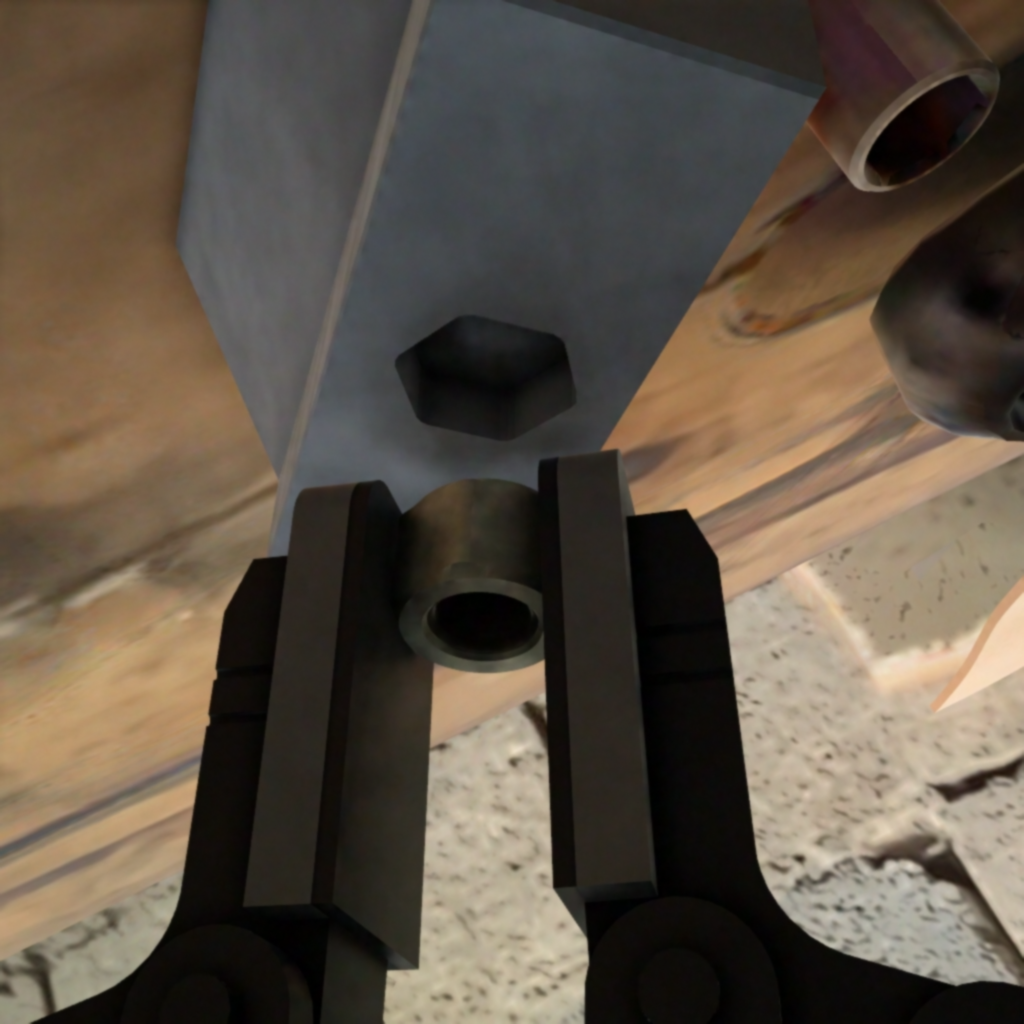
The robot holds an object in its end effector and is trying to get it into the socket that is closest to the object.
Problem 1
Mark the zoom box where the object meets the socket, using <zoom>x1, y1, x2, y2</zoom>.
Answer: <zoom>220, 170, 720, 670</zoom>
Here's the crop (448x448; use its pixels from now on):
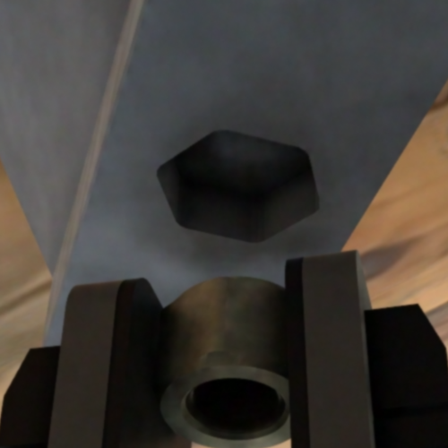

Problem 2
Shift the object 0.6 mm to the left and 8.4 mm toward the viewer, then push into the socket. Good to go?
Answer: No. Tilt the object's rear end 4.5 degrees away from the viewer, pivoting on its leading end. Then make that move, and push it straight in.
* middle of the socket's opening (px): (239, 189)
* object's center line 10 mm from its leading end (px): (235, 401)
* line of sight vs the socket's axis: 48.3 degrees
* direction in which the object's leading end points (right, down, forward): [0.03, -0.76, 0.64]
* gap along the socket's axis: 11.0 mm
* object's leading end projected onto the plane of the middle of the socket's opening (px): (242, 240)
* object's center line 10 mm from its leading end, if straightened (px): (236, 406)
